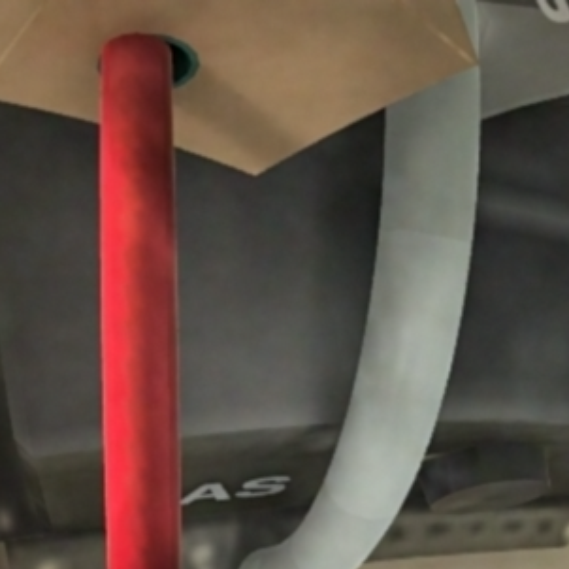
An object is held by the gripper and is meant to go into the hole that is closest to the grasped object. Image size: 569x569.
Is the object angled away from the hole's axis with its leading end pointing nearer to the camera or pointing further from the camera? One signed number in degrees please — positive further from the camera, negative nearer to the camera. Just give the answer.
-1
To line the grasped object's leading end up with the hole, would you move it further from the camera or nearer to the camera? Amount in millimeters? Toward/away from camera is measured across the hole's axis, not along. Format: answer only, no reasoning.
further, 3.7 mm
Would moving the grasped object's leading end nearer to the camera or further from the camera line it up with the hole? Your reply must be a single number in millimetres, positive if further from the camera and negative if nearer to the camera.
3.7
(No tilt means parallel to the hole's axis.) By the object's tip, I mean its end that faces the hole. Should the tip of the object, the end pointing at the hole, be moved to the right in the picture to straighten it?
No
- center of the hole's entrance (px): (148, 64)
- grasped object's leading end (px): (136, 53)
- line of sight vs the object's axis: 48°
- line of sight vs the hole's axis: 48°
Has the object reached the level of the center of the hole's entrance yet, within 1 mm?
yes
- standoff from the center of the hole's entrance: 0.5 mm
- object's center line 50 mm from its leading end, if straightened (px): (156, 342)
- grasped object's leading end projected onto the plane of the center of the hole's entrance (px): (136, 50)
